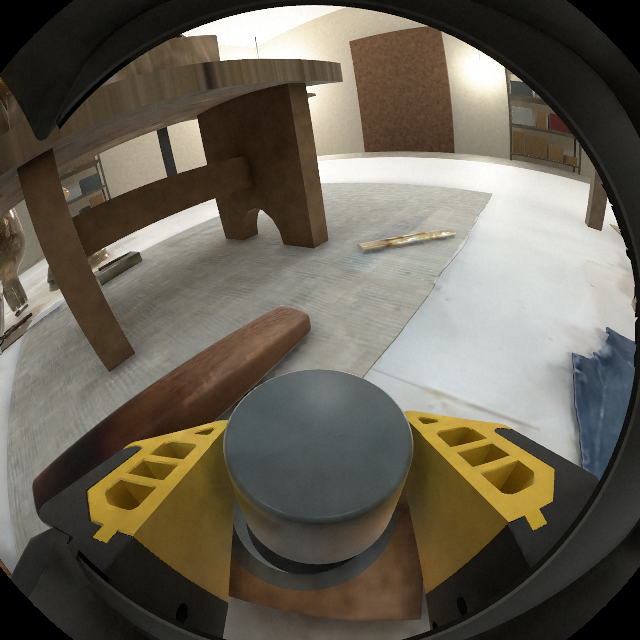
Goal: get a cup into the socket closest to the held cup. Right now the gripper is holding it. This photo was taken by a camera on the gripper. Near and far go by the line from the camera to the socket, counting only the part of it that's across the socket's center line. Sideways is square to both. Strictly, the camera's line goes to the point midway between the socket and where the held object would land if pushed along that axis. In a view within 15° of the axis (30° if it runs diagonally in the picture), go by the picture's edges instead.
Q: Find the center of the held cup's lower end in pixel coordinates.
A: [317, 491]

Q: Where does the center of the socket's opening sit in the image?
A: [303, 502]

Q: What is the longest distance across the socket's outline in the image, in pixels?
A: 150 px

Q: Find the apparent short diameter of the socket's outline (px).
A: 133 px

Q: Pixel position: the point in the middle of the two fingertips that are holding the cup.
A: [315, 429]

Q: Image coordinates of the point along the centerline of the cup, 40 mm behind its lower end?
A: [318, 437]

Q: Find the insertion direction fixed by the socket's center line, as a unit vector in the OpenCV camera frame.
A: [0.14, 0.81, 0.57]

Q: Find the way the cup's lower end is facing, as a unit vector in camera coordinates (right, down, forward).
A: [-0.01, 0.84, 0.54]

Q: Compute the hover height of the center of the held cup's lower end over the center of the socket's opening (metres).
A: 0.0047 m

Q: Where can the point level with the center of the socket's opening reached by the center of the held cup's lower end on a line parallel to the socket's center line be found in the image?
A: [319, 494]

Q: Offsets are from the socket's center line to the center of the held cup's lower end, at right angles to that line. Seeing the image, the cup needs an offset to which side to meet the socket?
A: The left

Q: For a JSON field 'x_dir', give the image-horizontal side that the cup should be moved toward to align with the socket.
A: left

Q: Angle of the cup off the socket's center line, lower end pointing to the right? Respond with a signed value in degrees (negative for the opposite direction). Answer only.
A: -9

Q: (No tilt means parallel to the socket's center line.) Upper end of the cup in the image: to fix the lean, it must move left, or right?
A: left
